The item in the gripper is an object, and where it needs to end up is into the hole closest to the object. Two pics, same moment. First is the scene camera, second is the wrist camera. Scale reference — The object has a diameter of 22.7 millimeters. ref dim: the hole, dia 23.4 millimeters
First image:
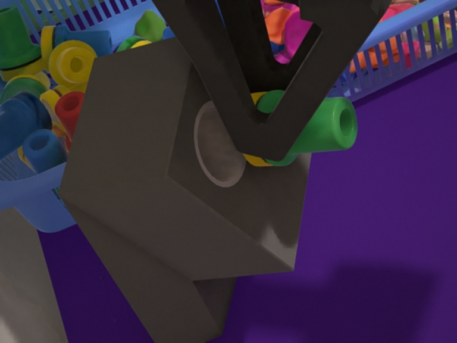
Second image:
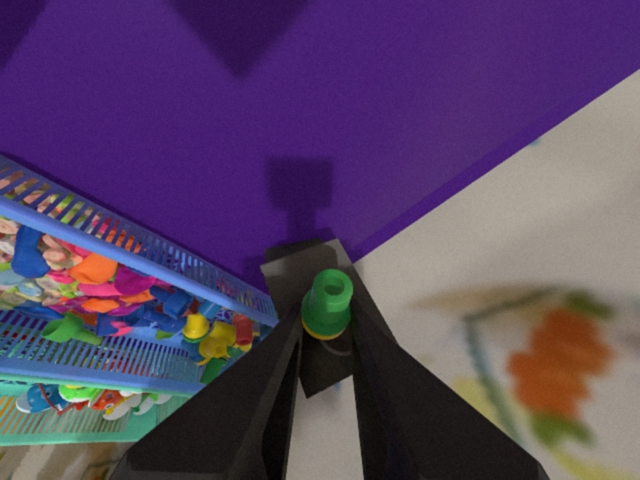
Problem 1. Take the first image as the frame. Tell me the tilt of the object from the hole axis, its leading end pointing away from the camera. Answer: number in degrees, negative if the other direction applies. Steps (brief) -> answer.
If it were straight, the object would be seen about 57° from end-on
It's seen about 58° from end-on
Its tail end leans 58 - 57 = 1° away from the camera, so its leading end points towards the camera
=> -1
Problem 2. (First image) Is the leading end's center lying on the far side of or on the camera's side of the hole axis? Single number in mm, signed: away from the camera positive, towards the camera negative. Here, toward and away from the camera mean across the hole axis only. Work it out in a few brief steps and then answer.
The first image: leading end at [255, 129], hole at [221, 143]
The second image: leading end at [324, 315], hole at [342, 326]
Let g be the gap along the axis, d the offset away from the first image's camera, and s the offset downward in the first image
s ≈ -2.1 mm
In the first image it looks 11.1 mm out along the axis: 0.82 g + 0.58 d = 11.1
In the second image it looks -9.7 mm across the axis (right is positive): -1.0 d - 0.03 s = -9.7
Solving: g = 6.6 mm, d = 9.8 mm
=> 9.8
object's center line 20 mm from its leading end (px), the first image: [312, 125]
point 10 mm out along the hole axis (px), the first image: [248, 138]
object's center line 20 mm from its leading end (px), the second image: [329, 298]
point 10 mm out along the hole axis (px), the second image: [345, 321]
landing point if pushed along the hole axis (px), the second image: [323, 319]
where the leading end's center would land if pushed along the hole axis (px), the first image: [237, 133]
